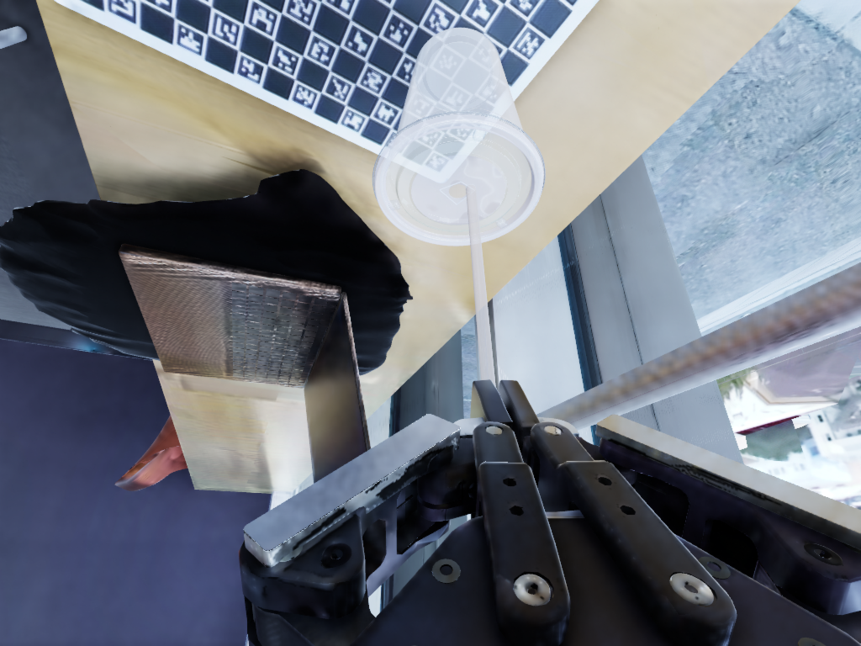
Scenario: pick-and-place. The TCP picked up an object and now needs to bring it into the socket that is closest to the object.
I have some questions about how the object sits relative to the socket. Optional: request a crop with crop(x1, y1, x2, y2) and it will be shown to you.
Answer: crop(430, 150, 530, 250)
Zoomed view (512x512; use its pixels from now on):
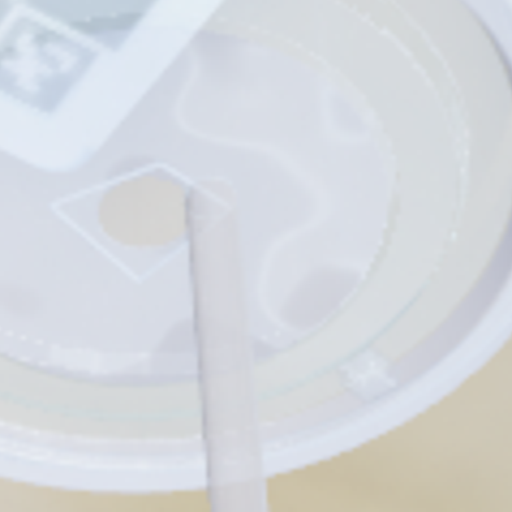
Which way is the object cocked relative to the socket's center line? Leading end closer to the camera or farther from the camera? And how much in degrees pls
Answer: 5 deg farther
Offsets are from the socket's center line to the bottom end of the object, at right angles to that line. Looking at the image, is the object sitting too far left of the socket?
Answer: No
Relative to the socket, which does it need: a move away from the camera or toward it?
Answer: away
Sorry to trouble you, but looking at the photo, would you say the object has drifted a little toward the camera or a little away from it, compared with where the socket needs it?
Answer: toward
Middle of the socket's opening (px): [135, 224]
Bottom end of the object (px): [210, 198]
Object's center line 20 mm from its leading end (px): [221, 318]
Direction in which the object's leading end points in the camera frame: [-0.01, -0.83, 0.56]
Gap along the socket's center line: 3.6 mm
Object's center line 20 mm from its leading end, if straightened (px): [218, 331]
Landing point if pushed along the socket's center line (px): [209, 174]
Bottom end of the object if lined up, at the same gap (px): [136, 247]
